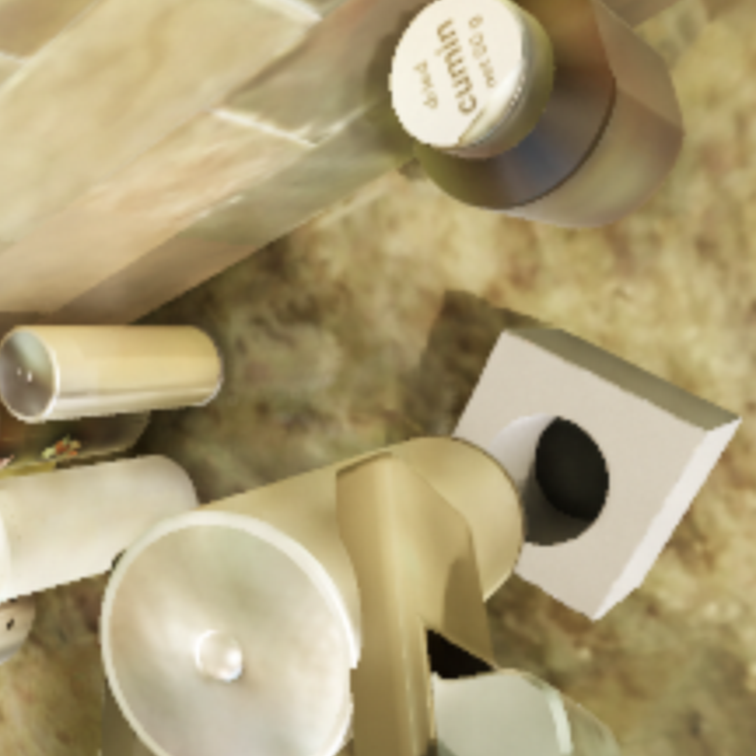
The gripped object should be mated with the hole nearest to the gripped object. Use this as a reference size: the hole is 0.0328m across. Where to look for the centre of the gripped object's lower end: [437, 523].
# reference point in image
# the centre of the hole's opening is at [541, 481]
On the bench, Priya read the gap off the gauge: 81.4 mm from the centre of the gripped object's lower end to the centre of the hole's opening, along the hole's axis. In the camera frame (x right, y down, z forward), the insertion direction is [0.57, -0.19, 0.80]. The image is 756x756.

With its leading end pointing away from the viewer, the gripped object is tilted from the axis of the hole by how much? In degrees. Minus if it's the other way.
8

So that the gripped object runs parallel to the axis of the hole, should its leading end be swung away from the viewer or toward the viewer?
toward

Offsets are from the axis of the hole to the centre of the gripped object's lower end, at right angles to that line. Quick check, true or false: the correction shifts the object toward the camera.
False

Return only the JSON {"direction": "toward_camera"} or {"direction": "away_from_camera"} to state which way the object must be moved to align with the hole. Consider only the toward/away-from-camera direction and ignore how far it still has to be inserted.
{"direction": "away_from_camera"}

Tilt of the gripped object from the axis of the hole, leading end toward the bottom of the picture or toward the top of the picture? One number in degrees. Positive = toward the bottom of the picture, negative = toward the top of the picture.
-3

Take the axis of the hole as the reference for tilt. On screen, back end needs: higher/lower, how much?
Higher, 3°
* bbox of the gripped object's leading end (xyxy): [354, 434, 526, 608]
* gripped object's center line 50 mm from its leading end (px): [327, 588]
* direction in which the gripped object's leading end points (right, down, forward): [0.44, -0.20, 0.88]
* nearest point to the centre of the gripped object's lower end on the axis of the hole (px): [387, 538]
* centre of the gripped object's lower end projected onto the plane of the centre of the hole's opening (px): [582, 468]
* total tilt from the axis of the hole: 9°
